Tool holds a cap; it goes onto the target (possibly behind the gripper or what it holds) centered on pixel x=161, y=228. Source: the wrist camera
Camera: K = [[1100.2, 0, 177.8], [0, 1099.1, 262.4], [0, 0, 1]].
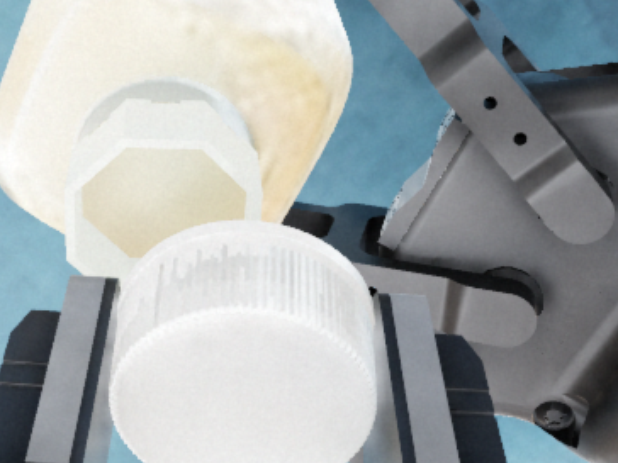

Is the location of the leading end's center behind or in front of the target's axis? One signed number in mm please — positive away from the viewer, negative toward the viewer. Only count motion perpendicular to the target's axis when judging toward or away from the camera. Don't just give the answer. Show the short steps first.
Leading end at [244, 322], target at [161, 228]
Gap along the axis ≈ 12.4 mm
Pushed straight on, it lands at [240, 276]
Its miss has a component of 49.4 px away from the viewer
Scale that way ≈ 5.67 px/mm
Offset = 49.4 / 5.67 = 8.7 mm
Answer: 8.7
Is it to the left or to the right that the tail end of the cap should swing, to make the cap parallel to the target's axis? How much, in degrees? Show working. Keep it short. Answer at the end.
Leading end at [244, 322]
10 mm back along its center line: [242, 371]
If it were straight, that would be at [247, 364]
The difference has a component of 4.5 px to the left
At about 7.36 px/mm, that's 4.5 / 7.36 = 0.6 mm
Its tail end leans asin(0.6 / 10) = 3° that way, so its leading end points to the right
Answer: right, 3°
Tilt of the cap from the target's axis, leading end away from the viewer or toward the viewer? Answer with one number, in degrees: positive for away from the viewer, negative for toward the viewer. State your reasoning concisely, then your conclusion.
If it were straight, the cap would be seen about 35° from end-on
It's seen about 41° from end-on
Its tail end leans 41 - 35 = 6° away from the viewer, so its leading end points toward the viewer
Answer: -6
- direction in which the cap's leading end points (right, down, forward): [0.07, -0.62, 0.78]
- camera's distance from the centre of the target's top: 16.4 cm
